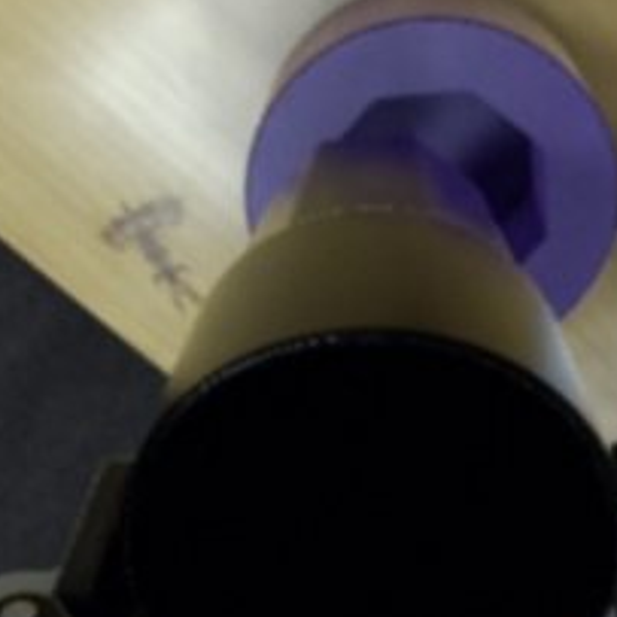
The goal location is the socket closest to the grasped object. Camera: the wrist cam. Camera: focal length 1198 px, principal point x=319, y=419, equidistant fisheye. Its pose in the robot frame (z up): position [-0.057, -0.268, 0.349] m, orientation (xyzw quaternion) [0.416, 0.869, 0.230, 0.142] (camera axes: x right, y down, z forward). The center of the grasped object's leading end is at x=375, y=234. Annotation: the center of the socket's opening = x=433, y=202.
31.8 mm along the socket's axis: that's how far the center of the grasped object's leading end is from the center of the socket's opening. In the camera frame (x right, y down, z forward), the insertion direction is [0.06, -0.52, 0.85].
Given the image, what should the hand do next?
Move the grasped object 15 mm to the right and 4 mm away from the viewer. Then slide it straight in.
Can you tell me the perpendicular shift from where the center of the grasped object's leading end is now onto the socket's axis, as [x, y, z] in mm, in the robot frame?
[-6.7, 13.8, 0.0]
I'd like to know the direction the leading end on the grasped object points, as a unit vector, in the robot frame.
[0.02, 0.00, -1.00]
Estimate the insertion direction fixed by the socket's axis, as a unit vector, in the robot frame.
[0.00, 0.00, -1.00]
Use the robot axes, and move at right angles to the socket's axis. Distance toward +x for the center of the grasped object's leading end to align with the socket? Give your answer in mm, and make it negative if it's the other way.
-7
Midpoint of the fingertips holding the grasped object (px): x=377, y=473
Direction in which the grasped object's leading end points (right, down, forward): [0.04, -0.51, 0.86]
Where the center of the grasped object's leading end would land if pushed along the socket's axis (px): x=377, y=189
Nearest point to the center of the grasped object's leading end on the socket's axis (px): x=437, y=248
